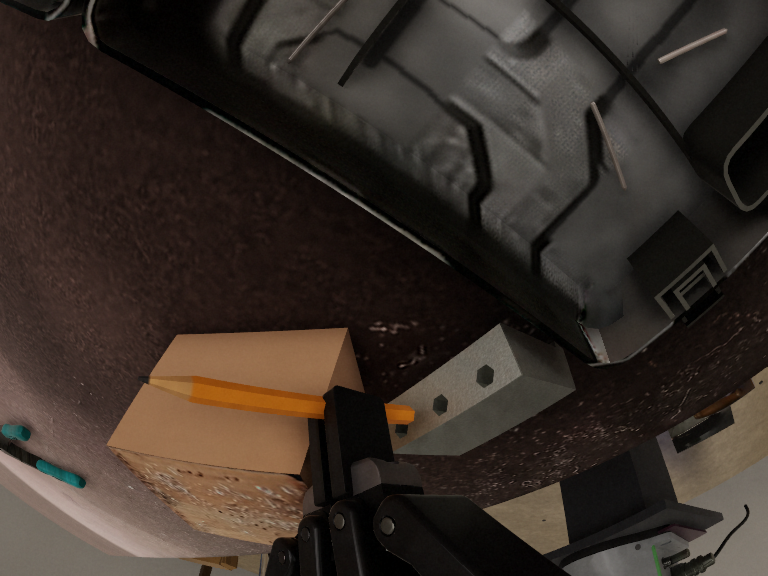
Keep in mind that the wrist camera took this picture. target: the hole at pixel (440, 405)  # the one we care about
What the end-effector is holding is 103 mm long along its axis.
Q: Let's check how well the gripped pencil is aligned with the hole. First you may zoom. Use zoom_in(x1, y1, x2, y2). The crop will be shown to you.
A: zoom_in(360, 370, 460, 470)
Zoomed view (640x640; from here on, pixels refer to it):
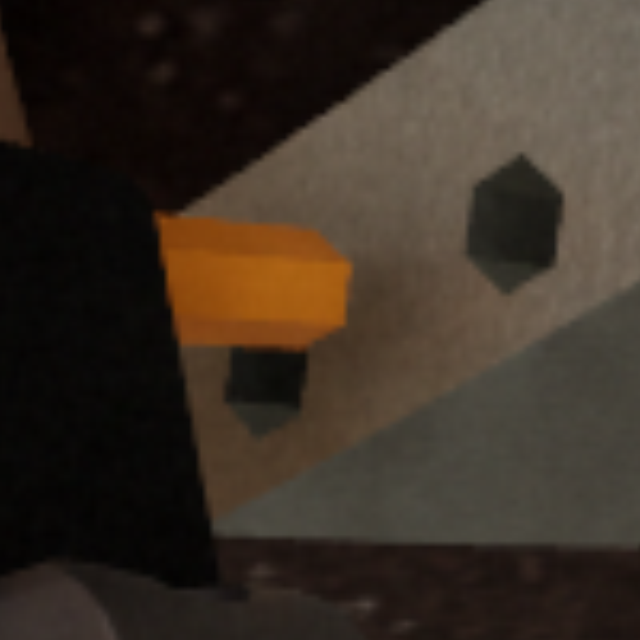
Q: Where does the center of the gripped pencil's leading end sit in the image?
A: x=308, y=289
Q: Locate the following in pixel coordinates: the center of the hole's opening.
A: x=513, y=224
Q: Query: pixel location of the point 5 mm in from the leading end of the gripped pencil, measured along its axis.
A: x=253, y=285
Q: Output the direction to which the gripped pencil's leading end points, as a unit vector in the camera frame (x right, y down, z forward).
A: [0.73, 0.27, 0.63]
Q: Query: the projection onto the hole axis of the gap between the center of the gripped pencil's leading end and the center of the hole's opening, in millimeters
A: 7
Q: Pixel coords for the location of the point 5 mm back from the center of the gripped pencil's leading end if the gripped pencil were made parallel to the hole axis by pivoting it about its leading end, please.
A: x=250, y=281
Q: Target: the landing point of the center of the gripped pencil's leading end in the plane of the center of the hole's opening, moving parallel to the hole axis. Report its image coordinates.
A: x=386, y=299
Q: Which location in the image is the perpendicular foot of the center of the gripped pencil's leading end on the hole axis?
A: x=435, y=212
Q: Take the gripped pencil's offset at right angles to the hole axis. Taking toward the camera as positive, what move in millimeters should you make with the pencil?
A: 10 mm
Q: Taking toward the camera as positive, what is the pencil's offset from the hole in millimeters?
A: -10 mm
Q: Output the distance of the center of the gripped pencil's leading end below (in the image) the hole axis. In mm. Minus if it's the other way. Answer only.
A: 6
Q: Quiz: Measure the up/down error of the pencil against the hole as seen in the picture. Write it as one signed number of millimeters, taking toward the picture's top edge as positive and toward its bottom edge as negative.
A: -6 mm
